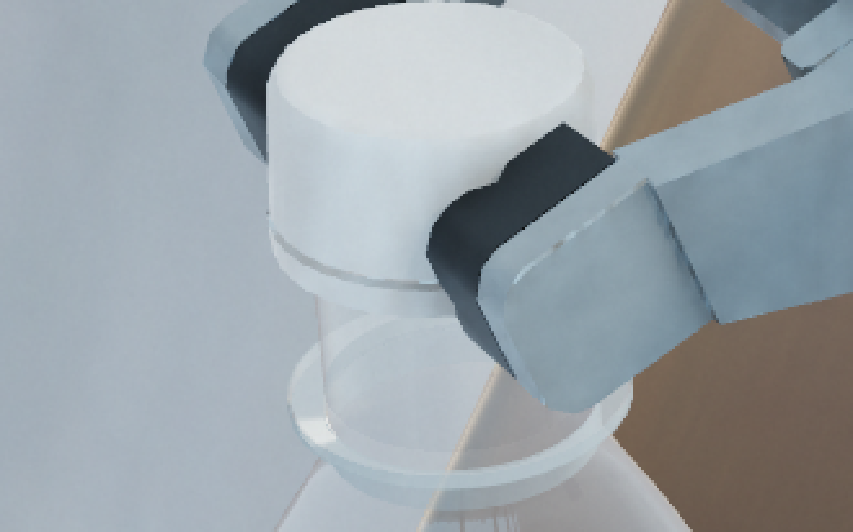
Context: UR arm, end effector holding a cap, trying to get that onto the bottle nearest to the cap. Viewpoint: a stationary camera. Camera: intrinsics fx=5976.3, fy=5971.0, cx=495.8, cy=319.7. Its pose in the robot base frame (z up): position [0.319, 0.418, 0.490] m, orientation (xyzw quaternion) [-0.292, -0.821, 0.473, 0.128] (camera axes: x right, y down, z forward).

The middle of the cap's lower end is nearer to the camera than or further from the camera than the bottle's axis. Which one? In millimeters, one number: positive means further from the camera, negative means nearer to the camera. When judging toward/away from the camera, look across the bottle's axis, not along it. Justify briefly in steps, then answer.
Leading end at (435, 238), bottle at (459, 378)
Gap along the axis ≈ 14.3 mm
Pushed straight on, it lands at (445, 367)
Its miss has a component of 11.8 px further from the camera
Scale that way ≈ 5.49 px/mm
Offset = 11.8 / 5.49 = 2.1 mm
Final answer: 2.1

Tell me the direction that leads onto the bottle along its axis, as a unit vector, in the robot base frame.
[0.00, 0.00, -1.00]

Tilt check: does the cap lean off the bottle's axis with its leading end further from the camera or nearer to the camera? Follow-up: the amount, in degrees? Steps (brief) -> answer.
Leading end at (435, 238)
10 mm back along its center line: (432, 145)
If it were straight, that would be at (427, 147)
The difference has a component of 2.0 px further from the camera
At about 5.26 px/mm, that's 2.0 / 5.26 = 0.4 mm
Its top leans asin(0.4 / 10) = 2° that way, so its leading end points nearer to the camera
Final answer: nearer, 2°

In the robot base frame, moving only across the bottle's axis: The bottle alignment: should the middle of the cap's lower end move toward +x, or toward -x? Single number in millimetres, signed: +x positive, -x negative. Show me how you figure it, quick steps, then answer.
Move to the right ≈ 1.2 mm, along [-0.83, 0.56, 0.00]
Move further from the camera ≈ -2.1 mm, along [-0.56, -0.83, 0.00]
x: 1.2 × -0.83 + -2.1 × -0.56 = 0.2 mm
Final answer: 0.2

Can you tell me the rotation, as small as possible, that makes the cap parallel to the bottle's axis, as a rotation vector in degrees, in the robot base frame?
[0, 3, 0]

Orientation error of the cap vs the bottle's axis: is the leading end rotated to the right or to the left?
left

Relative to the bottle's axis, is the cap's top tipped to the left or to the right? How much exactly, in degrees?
right, 3°

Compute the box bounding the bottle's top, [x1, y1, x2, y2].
[289, 289, 629, 471]

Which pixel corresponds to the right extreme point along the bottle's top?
(631, 363)

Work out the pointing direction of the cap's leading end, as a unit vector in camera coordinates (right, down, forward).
[0.02, 0.87, 0.49]

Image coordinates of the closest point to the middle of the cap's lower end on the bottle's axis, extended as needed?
(449, 249)
